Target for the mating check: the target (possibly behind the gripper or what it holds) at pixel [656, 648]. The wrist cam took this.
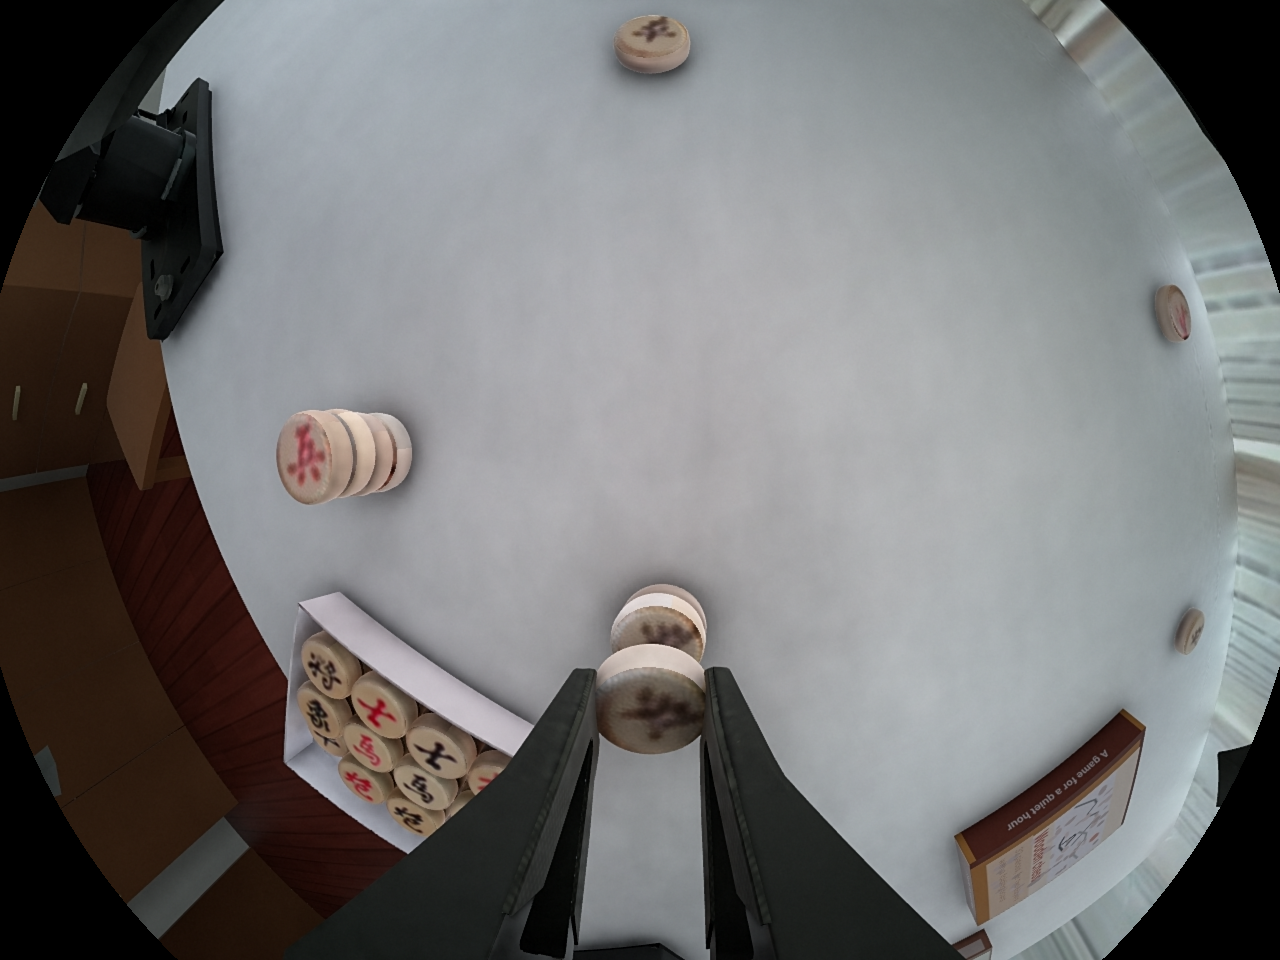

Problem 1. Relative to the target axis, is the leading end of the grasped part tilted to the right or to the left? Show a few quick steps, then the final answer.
Leading end at (651, 688)
10 mm back along its center line: (649, 716)
If it were straight, that would be at (647, 713)
The difference has a component of 3.0 px to the right
At about 4.81 px/mm, that's 3.0 / 4.81 = 0.6 mm
Its tail end leans asin(0.6 / 10) = 3° that way, so its leading end points to the left
Final answer: left
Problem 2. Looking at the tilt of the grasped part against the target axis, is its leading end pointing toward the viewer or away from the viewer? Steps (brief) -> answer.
Leading end at (651, 688)
10 mm back along its center line: (649, 716)
If it were straight, that would be at (647, 713)
The difference has a component of 2.2 px away from the viewer
At about 3.68 px/mm, that's 2.2 / 3.68 = 0.6 mm
Its tail end leans asin(0.6 / 10) = 3° that way, so its leading end points toward the viewer
Final answer: toward
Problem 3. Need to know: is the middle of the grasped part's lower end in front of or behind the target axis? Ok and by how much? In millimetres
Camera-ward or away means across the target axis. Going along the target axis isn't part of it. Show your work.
Leading end at (651, 688), target at (656, 648)
Gap along the axis ≈ 22.7 mm
Pushed straight on, it lands at (658, 642)
Its miss has a component of 5.4 px toward the viewer
Scale that way ≈ 3.17 px/mm
Offset = 5.4 / 3.17 = 1.7 mm
Final answer: in front, 1.7 mm
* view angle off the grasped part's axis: 37 deg
